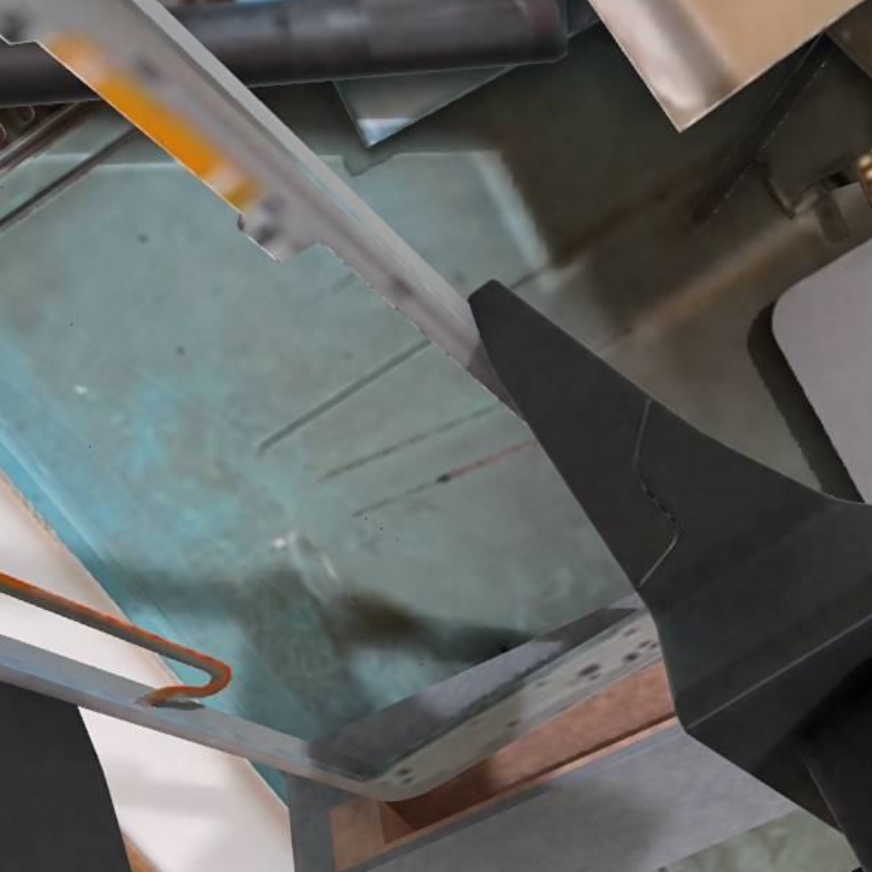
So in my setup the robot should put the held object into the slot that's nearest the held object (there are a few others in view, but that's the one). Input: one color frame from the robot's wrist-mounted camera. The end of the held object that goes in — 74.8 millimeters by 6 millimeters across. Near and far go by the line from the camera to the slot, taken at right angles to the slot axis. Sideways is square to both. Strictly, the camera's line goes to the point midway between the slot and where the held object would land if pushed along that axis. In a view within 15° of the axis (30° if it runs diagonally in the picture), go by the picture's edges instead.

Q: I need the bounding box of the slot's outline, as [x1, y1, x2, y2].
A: [376, 617, 794, 845]

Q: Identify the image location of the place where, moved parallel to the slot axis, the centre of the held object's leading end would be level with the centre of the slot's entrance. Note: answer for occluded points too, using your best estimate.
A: (585, 720)

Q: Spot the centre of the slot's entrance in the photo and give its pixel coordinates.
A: (577, 732)

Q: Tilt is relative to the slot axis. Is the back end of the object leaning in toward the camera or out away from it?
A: toward

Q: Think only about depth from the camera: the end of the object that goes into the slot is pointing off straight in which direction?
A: Away from the camera

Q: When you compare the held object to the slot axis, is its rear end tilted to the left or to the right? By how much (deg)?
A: left, 13°

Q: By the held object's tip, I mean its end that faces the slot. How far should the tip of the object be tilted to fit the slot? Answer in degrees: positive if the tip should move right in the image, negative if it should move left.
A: -13°

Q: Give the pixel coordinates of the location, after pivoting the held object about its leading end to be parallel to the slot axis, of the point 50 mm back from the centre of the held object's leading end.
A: (443, 521)

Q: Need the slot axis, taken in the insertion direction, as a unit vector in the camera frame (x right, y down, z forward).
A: [0.38, 0.62, 0.69]

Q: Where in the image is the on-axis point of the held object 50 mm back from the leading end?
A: (401, 604)

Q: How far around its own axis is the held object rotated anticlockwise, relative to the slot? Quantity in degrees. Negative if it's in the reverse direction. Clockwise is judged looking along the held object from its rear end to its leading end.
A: 0

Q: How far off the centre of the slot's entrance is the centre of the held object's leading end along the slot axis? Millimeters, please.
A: 10 mm

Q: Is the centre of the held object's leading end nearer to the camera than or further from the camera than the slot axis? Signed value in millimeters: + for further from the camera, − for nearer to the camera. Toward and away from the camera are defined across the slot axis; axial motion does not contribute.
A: 1

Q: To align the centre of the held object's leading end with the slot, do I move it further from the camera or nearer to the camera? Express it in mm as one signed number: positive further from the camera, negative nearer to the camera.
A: -1

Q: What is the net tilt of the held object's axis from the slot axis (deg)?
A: 16°
